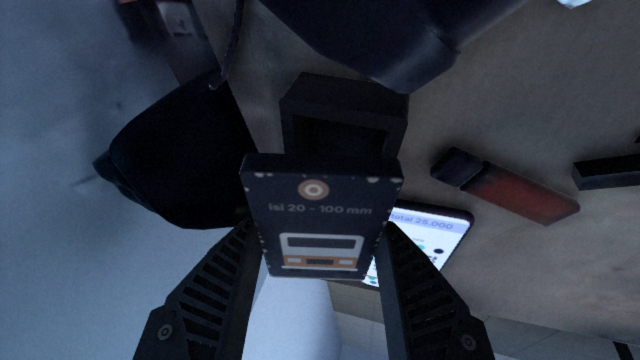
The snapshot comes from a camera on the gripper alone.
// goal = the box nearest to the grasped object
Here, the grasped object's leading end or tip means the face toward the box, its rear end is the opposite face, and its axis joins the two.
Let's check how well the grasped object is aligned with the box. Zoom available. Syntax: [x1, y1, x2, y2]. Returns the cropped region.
[150, 0, 500, 350]
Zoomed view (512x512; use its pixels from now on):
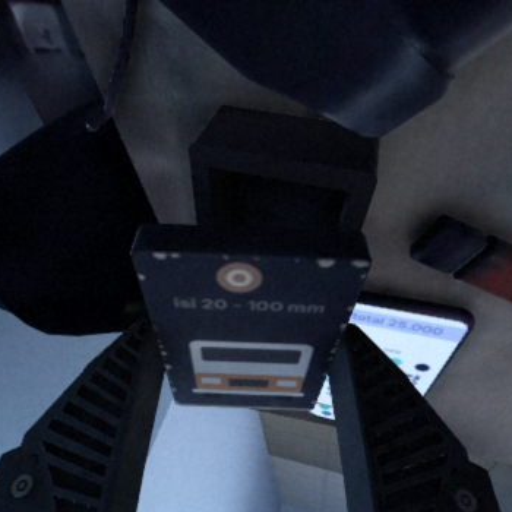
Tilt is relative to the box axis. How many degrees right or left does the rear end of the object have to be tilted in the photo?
14° left.
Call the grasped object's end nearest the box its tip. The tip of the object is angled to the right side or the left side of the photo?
It is angled to the left side.
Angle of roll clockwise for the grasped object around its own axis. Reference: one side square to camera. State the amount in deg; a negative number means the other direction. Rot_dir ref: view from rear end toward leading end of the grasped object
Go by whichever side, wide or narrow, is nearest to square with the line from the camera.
0
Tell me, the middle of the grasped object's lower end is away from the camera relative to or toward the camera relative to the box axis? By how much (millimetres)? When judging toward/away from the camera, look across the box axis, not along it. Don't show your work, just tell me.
away, 3 mm
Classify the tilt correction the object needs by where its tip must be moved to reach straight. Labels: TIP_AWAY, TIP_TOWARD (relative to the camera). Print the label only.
TIP_TOWARD
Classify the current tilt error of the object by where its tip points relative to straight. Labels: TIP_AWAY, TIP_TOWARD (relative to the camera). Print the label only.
TIP_AWAY
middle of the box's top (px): x=269, y=262
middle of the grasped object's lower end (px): x=247, y=328
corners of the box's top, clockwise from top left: x=186, y=140, x=381, y=173, x=324, y=343, x=205, y=313
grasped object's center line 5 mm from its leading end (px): x=247, y=341
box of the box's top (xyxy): [186, 140, 381, 343]
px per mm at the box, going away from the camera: 1.7
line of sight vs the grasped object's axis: 57°
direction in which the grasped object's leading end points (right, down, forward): [0.03, -0.73, 0.68]
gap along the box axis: 30 mm
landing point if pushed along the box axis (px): x=268, y=266
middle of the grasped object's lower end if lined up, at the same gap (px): x=249, y=325
